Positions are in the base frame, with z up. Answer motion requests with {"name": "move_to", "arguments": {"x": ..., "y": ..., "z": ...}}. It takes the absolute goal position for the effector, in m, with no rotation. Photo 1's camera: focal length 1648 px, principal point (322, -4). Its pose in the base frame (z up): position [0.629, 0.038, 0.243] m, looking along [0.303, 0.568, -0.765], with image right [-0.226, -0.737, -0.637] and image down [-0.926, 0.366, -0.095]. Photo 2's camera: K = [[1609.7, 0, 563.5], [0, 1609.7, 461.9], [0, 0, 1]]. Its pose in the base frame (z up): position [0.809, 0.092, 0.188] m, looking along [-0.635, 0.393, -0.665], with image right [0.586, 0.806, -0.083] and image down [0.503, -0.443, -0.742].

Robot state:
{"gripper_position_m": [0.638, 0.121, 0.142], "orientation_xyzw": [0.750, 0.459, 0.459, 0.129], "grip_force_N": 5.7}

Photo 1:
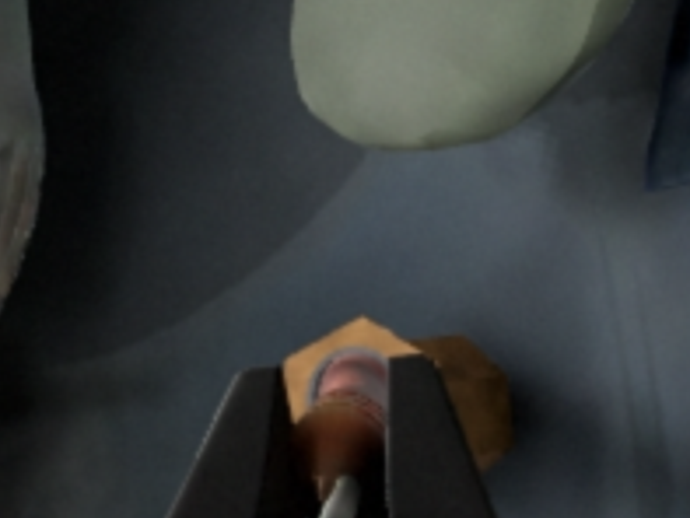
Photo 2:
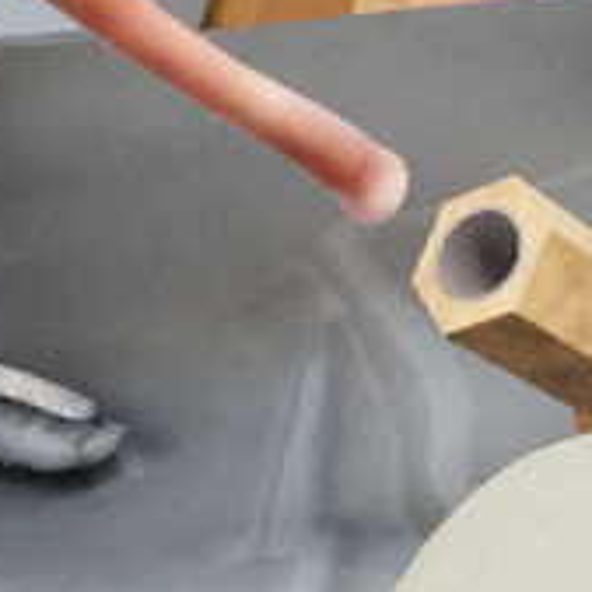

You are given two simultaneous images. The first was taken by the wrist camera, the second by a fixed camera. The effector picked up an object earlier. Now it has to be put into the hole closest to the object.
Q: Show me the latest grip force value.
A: 5.7 N
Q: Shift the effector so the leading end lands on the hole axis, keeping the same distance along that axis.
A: {"name": "move_to", "arguments": {"x": 0.638, "y": 0.121, "z": 0.142}}
